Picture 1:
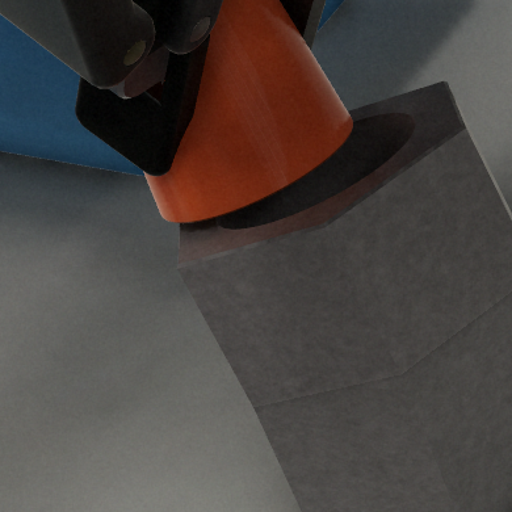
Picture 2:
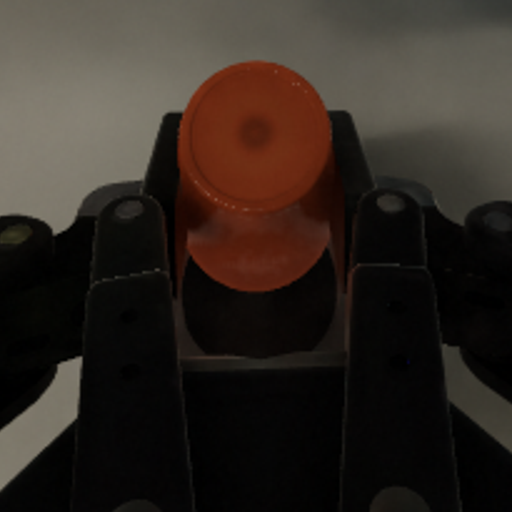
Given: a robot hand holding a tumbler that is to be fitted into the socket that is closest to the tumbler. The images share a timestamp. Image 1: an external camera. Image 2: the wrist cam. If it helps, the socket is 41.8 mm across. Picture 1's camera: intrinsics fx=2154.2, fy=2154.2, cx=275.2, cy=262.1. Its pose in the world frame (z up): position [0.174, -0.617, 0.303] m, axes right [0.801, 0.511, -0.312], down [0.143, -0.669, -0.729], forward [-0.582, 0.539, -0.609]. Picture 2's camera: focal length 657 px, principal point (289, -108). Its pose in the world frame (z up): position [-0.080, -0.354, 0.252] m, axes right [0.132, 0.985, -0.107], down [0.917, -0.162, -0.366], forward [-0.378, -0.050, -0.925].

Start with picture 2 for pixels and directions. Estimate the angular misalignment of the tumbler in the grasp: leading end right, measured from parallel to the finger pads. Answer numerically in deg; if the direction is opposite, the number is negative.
+1
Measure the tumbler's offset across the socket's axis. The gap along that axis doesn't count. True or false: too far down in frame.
False
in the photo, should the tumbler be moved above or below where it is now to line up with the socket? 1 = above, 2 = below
2
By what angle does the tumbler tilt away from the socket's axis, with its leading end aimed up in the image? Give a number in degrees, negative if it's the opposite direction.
+2
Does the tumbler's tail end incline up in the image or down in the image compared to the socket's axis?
down
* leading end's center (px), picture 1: (257, 168)
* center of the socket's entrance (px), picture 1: (314, 169)
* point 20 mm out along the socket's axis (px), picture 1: (266, 77)
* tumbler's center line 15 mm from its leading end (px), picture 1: (222, 100)
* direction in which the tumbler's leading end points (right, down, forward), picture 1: [0.43, 0.84, 0.32]
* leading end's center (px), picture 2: (257, 200)
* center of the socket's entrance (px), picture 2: (259, 269)
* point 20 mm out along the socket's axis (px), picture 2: (258, 250)
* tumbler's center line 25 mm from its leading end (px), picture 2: (256, 172)
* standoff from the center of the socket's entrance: 2.3 mm
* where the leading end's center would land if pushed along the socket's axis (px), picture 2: (257, 203)
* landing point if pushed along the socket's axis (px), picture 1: (262, 178)
